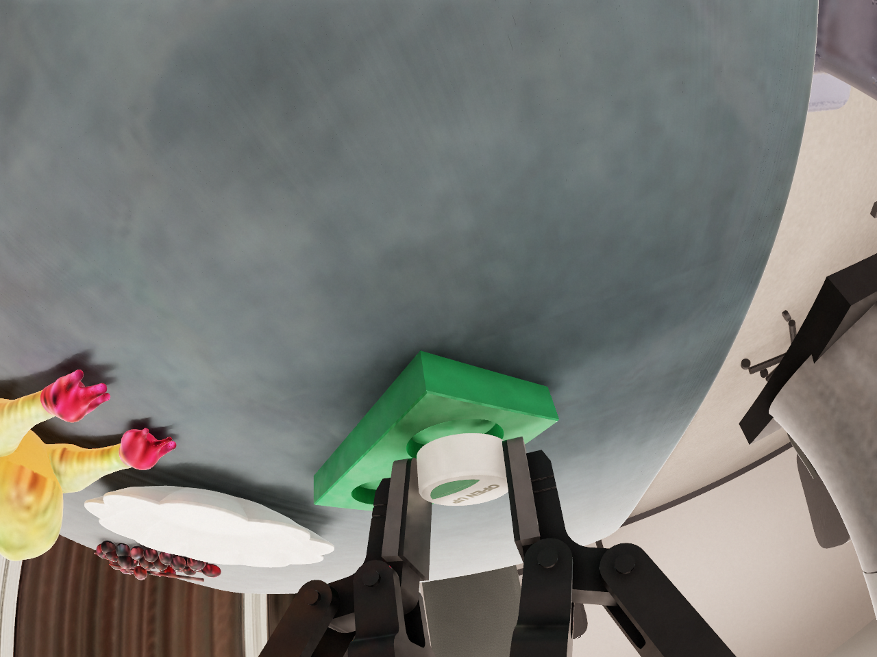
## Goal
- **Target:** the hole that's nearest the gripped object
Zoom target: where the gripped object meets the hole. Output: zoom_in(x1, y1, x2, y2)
zoom_in(330, 340, 560, 570)
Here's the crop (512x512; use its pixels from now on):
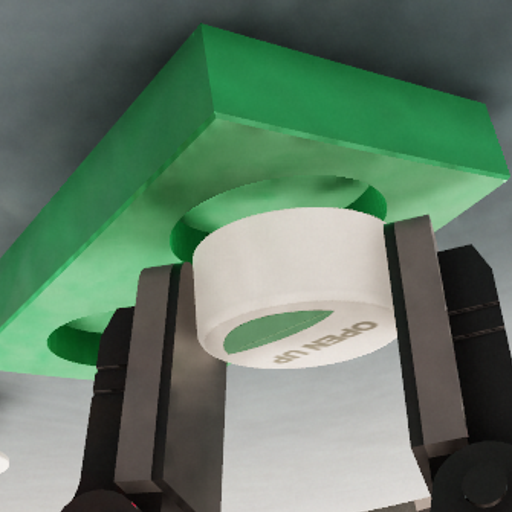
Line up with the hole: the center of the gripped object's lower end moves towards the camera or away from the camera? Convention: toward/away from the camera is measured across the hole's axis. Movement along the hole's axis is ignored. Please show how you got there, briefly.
Leading end at (295, 254), hole at (279, 230)
Gap along the axis ≈ 8.9 mm
Pushed straight in, it lands at (286, 204)
Its miss has a component of 24.2 px towards the camera
Scale that way ≈ 2.68 px/mm
Offset = 24.2 / 2.68 = 9.0 mm
Final answer: away
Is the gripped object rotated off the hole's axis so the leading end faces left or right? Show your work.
Leading end at (295, 254)
10 mm back along its center line: (301, 314)
If it were straight, that would be at (307, 313)
The difference has a component of 5.6 px left
At about 6.75 px/mm, that's 5.6 / 6.75 = 0.8 mm
Its back end leans asin(0.8 / 10) = 5° that way, so its leading end points right
Final answer: right
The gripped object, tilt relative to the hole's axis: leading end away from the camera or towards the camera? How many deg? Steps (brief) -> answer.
Leading end at (295, 254)
10 mm back along its center line: (301, 314)
If it were straight, that would be at (307, 313)
The difference has a component of 0.4 px towards the camera
At about 2.25 px/mm, that's 0.4 / 2.25 = 0.2 mm
Its back end leans asin(0.2 / 10) = 1° that way, so its leading end points away from the camera
Final answer: 1° away
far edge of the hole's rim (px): (287, 272)
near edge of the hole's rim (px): (269, 179)
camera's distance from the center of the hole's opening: 15.3 cm
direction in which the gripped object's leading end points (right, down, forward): [-0.06, -0.73, 0.68]
